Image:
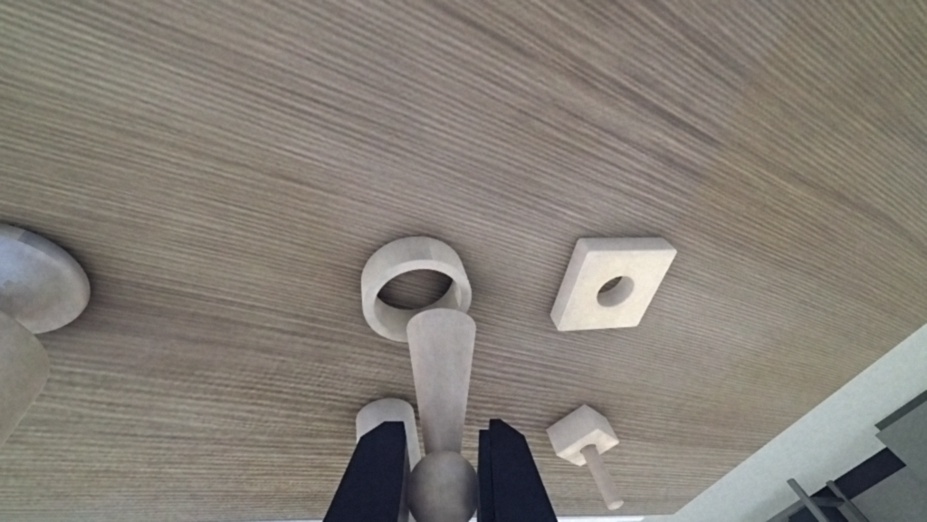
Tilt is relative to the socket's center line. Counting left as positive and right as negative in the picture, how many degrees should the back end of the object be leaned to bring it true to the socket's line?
-11°

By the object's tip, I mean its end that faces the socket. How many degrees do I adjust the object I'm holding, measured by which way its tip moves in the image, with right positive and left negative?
-11°

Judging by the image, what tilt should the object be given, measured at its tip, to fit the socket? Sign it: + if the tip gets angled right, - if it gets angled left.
-11°

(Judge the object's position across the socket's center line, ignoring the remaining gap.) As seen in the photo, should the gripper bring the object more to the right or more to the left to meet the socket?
It should bring it more to the left.

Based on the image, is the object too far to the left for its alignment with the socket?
No

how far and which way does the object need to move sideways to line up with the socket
6.0 mm left

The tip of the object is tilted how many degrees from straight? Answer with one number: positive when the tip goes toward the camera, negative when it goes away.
+9°

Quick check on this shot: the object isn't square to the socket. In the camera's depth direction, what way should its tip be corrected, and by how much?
Away from the camera, 9°

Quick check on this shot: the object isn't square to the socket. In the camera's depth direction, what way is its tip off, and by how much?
Toward the camera, 9°
